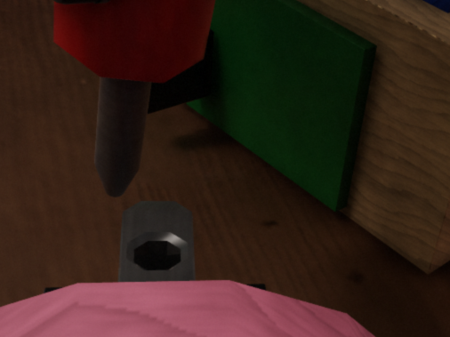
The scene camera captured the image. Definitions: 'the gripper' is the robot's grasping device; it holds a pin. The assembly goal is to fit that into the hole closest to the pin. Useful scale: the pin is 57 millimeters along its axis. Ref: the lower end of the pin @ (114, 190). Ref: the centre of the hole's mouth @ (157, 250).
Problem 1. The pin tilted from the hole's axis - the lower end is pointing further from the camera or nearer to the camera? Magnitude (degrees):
Further, 15°
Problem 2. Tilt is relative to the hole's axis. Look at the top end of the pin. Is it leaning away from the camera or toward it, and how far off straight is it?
Toward the camera, 15 degrees
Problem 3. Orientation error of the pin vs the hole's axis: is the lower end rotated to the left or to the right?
Left
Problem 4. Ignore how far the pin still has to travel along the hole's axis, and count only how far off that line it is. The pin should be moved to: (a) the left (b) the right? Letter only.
b
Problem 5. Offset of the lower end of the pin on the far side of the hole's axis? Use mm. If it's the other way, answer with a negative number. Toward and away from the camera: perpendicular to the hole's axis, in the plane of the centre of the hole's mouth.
-5
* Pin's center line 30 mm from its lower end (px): (132, 16)
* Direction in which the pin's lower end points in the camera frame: [-0.34, 0.59, 0.73]
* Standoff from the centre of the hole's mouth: 15 mm
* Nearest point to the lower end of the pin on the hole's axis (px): (157, 169)
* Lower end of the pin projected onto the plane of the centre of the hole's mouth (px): (118, 275)
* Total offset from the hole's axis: 8 mm
